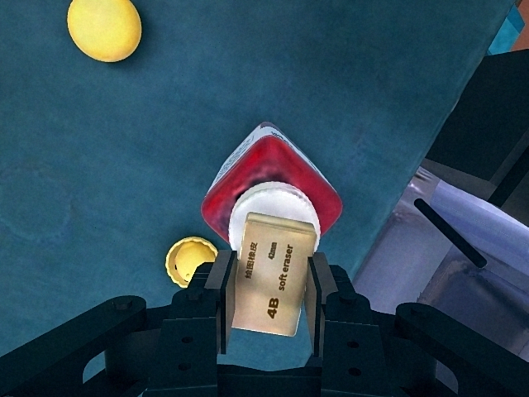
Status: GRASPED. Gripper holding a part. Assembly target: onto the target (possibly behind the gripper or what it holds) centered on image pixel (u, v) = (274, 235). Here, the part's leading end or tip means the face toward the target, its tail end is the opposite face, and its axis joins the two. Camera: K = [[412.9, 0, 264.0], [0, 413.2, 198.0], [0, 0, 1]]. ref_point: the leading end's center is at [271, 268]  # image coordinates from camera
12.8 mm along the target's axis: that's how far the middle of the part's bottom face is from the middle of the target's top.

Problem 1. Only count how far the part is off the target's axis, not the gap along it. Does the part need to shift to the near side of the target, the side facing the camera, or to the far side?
near
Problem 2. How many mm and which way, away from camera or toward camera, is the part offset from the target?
9.4 mm away from the camera.
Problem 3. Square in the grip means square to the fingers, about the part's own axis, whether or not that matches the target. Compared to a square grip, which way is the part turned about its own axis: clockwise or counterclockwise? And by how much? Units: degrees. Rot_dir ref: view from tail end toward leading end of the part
clockwise, 9 deg
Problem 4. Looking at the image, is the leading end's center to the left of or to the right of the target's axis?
left
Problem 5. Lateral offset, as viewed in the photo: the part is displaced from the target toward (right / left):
Left
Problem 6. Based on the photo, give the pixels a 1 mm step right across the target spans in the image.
2.3
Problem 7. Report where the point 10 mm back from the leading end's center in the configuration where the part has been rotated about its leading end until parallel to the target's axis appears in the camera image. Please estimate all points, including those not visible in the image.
[271, 278]
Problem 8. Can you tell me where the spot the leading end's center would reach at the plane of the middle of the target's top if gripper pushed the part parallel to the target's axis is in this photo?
[270, 256]
